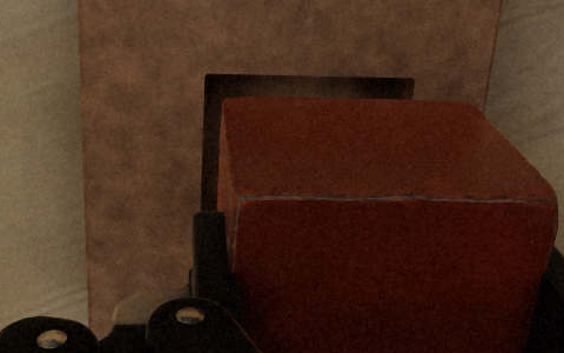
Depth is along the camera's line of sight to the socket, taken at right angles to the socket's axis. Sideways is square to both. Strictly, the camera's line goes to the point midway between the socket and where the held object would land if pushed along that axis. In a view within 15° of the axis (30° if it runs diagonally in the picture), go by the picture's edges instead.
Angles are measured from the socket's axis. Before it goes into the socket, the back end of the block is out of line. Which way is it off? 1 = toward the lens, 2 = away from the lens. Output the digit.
2
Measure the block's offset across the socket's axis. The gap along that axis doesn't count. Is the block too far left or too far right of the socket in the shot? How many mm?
Right, 4 mm
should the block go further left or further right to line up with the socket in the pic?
further left
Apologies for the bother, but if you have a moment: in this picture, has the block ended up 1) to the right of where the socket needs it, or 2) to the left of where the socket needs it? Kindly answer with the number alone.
1
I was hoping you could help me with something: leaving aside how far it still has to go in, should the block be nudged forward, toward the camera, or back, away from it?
back
